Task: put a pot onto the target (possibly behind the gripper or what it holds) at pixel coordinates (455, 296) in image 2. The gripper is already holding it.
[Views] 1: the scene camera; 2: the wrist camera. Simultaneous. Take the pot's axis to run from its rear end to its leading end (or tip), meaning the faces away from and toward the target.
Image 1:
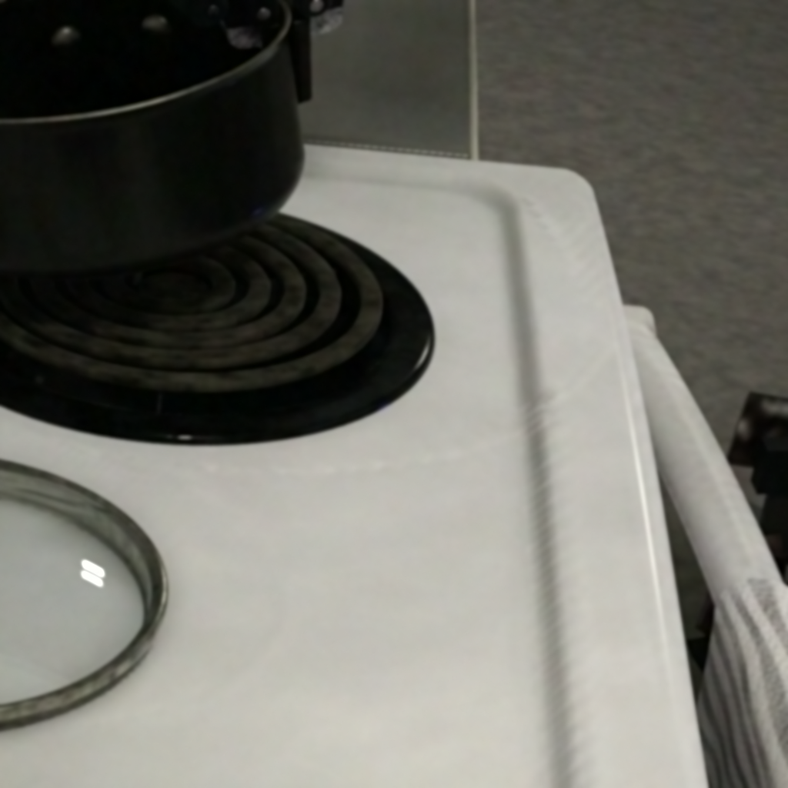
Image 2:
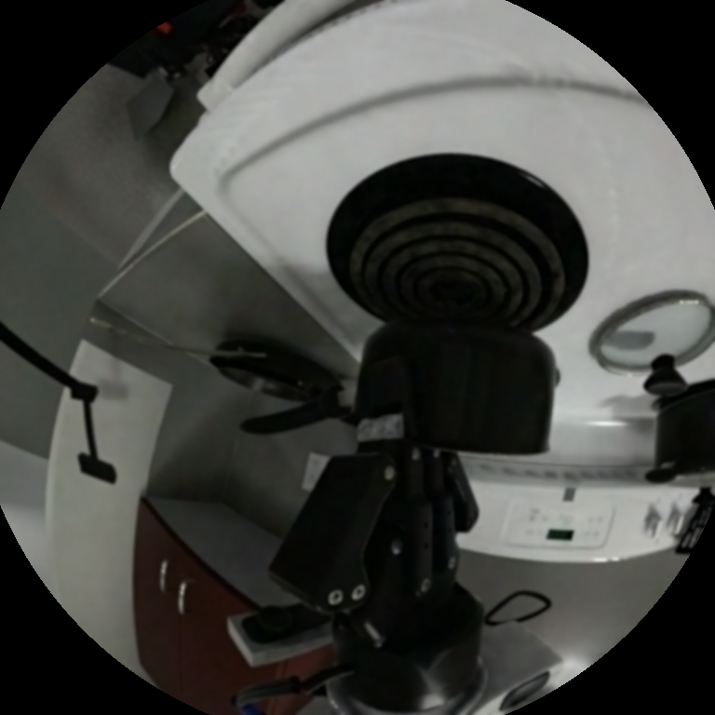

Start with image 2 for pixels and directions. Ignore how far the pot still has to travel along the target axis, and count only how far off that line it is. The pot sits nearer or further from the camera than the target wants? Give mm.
Further, 16.2 mm.
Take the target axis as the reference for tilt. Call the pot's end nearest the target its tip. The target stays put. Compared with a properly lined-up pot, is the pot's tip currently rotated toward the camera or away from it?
The tip is rotated 13° toward the camera.
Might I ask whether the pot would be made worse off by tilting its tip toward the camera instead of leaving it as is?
Yes
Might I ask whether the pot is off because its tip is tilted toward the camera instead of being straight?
Yes
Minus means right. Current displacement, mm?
-6.8 mm
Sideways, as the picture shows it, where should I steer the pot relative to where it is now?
Further left
